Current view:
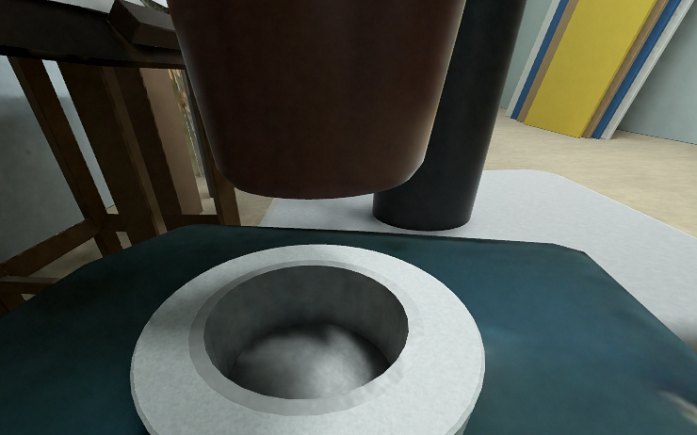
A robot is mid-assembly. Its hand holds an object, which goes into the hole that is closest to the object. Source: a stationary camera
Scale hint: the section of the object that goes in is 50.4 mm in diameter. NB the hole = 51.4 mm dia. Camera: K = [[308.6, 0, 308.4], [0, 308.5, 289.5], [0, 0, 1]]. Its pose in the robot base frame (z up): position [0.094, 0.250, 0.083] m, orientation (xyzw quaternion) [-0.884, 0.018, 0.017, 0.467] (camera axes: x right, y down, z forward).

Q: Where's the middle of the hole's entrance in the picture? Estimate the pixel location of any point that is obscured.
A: (305,314)
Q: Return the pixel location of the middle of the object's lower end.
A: (318,171)
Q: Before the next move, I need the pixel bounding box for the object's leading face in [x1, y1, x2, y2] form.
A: [224, 153, 415, 201]
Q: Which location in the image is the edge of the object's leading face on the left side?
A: (225,175)
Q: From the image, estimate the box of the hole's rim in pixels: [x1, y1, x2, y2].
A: [204, 265, 407, 399]
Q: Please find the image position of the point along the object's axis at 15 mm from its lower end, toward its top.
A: (317,96)
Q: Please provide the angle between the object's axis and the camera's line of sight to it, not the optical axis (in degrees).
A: 77
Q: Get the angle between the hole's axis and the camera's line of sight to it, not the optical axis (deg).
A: 51
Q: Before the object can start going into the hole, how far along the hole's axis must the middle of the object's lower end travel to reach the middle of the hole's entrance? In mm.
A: 32.5 mm
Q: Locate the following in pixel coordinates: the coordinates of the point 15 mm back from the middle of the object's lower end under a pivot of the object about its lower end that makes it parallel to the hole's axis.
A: (316,96)
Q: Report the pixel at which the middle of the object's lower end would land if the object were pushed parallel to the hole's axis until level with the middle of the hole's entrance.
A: (322,285)
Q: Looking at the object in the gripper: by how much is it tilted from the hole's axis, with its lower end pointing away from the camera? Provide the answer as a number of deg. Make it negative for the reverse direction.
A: 0
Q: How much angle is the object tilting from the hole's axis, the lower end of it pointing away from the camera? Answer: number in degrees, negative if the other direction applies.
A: 0
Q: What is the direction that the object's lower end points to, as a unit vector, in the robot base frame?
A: [-0.01, -0.01, -1.00]
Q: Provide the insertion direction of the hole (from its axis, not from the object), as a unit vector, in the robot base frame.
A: [0.00, 0.00, -1.00]
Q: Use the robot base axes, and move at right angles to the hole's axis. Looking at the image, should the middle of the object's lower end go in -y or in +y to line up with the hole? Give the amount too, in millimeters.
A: 13.1 mm -y
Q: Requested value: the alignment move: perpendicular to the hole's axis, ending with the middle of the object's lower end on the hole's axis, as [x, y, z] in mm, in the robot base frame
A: [-5.0, -13.1, 0.0]
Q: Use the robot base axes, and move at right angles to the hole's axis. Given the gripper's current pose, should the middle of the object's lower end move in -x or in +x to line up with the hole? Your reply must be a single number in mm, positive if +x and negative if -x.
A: -5.0
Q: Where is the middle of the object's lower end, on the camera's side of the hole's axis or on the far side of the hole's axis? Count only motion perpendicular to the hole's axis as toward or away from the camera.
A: far side
